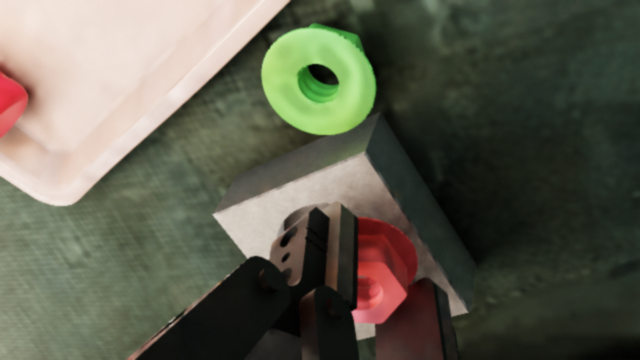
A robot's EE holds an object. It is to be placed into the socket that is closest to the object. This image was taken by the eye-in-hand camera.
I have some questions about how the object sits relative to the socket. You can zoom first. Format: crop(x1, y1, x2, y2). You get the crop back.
crop(250, 50, 550, 350)
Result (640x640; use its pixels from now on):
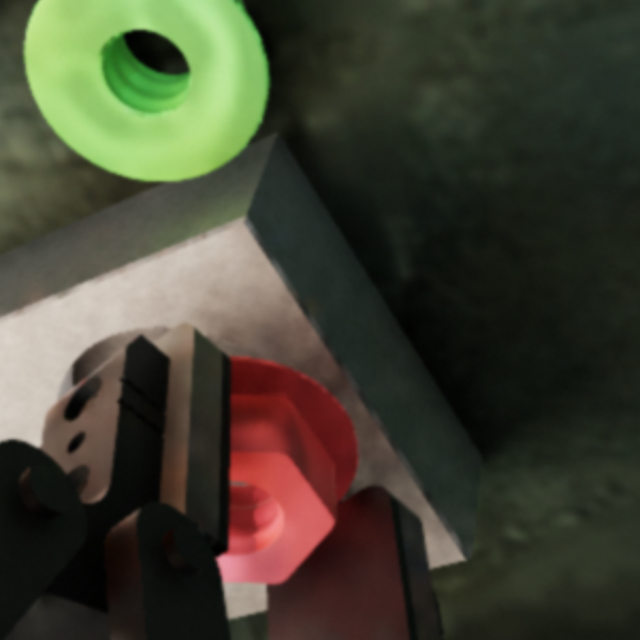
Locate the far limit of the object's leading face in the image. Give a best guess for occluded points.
(206, 534)
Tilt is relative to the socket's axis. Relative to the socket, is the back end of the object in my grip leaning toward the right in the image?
Yes
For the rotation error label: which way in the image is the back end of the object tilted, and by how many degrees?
Right, 10°
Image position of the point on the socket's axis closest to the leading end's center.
(169, 479)
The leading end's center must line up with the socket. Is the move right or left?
left
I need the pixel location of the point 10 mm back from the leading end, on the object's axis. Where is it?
(232, 502)
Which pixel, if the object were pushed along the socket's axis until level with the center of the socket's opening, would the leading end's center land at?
(249, 406)
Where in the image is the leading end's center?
(235, 450)
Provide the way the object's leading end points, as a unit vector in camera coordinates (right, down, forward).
[0.08, -0.57, 0.81]
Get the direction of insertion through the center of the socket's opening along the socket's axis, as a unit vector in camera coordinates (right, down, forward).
[0.25, -0.56, 0.79]
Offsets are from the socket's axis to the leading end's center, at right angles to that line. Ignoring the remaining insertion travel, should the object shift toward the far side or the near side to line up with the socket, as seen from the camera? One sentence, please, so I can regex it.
It should shift toward the far side.
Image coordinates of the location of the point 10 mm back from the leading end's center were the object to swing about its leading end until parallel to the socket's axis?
(219, 500)
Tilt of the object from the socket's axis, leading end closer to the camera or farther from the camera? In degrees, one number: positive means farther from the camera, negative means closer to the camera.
2
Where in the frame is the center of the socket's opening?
(184, 436)
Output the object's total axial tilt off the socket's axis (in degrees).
10
